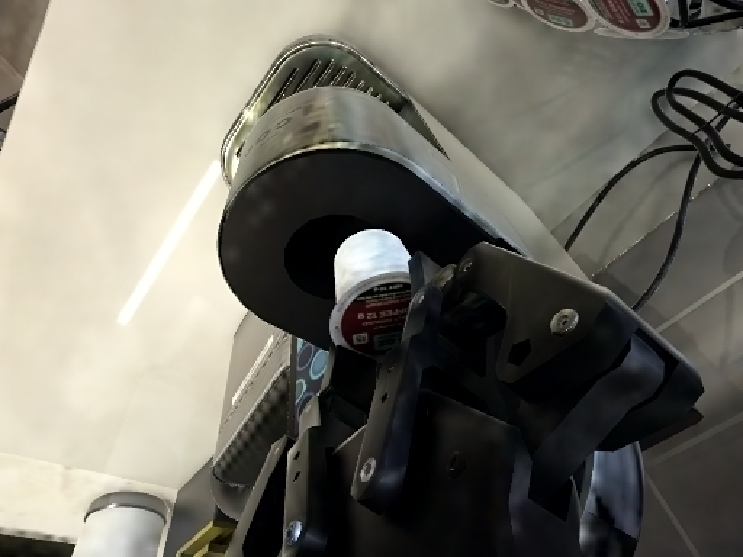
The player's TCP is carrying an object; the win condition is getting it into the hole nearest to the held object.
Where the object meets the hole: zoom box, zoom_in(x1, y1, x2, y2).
zoom_in(200, 110, 480, 390)
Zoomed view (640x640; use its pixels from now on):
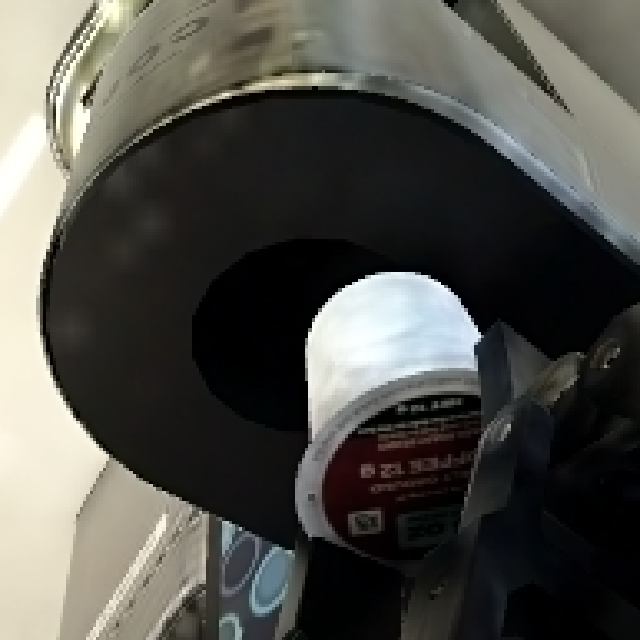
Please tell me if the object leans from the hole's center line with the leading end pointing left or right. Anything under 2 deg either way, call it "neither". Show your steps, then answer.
Leading end at (387, 339)
30 mm back along its center line: (416, 428)
If it were straight, that would be at (404, 429)
The difference has a component of 11.3 px right
At about 5.17 px/mm, that's 11.3 / 5.17 = 2.2 mm
Its rear end leans asin(2.2 / 30) = 4° that way, so its leading end points left
=> left
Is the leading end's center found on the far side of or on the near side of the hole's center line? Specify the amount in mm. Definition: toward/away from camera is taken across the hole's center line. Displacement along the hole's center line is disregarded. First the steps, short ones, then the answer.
Leading end at (387, 339), hole at (312, 341)
Gap along the axis ≈ 14.5 mm
Pushed straight in, it lands at (379, 303)
Its miss has a component of 29.1 px to the near side
Scale that way ≈ 3.57 px/mm
Offset = 29.1 / 3.57 = 8.2 mm
=> near side, 8.2 mm
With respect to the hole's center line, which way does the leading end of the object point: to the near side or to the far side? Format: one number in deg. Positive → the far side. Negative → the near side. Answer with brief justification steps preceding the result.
If it were straight, the object would be seen about 36° from end-on
It's seen about 37° from end-on
Its rear end leans 37 - 36 = 1° to the far side, so its leading end points to the near side
=> -1
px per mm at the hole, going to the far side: 3.5
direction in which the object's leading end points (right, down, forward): [-0.19, -0.61, 0.77]
